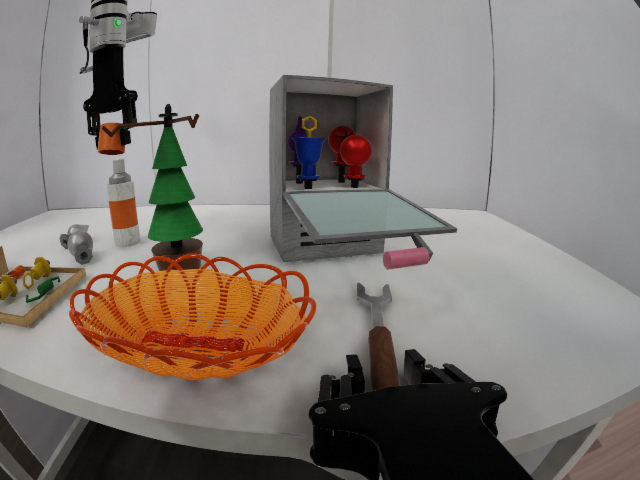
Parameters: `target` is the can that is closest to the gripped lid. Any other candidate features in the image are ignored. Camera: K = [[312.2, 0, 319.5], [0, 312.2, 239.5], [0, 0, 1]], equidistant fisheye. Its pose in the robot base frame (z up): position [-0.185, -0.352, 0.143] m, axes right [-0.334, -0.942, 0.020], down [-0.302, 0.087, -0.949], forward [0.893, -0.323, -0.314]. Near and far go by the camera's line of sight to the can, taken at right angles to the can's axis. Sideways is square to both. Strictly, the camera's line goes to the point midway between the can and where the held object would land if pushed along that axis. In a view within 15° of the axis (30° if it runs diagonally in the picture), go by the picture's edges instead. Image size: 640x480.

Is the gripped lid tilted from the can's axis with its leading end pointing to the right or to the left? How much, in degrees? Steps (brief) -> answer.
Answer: Leading end at (111, 152)
30 mm back along its center line: (113, 132)
If it were straight, that would be at (110, 132)
The difference has a component of 2.6 px to the right
At about 0.64 px/mm, that's 2.6 / 0.64 = 4.1 mm
Its tail end leans asin(4.1 / 30) = 8° that way, so its leading end points to the left
Final answer: left, 8 deg

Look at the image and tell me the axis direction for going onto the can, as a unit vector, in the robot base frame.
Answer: [0.00, 0.00, -1.00]

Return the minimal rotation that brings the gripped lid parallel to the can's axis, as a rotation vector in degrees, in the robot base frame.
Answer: [-4, -14, 0]

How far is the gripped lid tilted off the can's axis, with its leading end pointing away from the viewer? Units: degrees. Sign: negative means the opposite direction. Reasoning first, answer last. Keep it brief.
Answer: If it were straight, the gripped lid would be seen about 90° from end-on
It's seen about 102° from end-on
Its tail end leans 102 - 90 = 12° away from the viewer, so its leading end points toward the viewer
Final answer: -12

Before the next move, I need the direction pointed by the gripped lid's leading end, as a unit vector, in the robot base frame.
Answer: [-0.24, 0.07, -0.97]

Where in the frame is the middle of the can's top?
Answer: (118, 159)

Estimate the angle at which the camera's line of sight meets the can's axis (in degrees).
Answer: 88 deg

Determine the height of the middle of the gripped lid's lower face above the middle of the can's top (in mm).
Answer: 12.3 mm

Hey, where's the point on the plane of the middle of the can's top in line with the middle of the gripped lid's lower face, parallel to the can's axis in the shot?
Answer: (111, 160)
